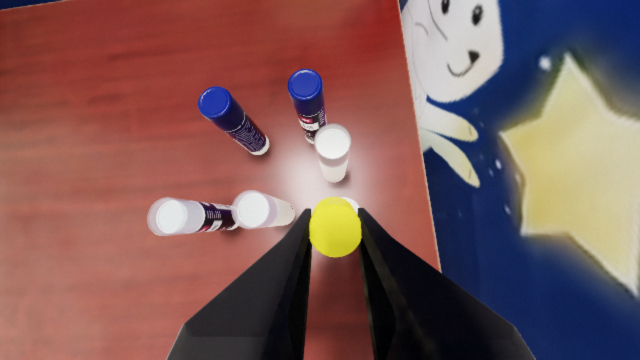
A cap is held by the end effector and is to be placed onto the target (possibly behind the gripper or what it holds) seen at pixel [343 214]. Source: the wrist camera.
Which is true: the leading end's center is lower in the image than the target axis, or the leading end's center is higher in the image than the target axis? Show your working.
Leading end at x=333, y=218, target at x=343, y=214
Gap along the axis ≈ 17.5 mm
Pushed straight on, it lands at x=334, y=218
Its miss has a component of 4.1 px down in the image
Scale that way ≈ 1.57 px/mm
Offset = 4.1 / 1.57 = 2.6 mm
Answer: lower
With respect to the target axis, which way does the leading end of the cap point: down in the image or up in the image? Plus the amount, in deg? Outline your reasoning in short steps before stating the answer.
Leading end at x=333, y=218
20 mm back along its center line: x=335, y=228
If it were straight, that would be at x=333, y=218
The difference has a component of 10.4 px down in the image
At about 2.11 px/mm, that's 10.4 / 2.11 = 4.9 mm
Its tail end leans asin(4.9 / 20) = 14° that way, so its leading end points up in the image
Answer: up, 14 degrees
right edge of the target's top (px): x=361, y=214
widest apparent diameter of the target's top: 35 px
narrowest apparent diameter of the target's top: 34 px
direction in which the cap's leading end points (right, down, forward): [0.04, -0.08, 1.00]
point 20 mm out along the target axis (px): x=344, y=213
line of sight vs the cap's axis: 14 degrees
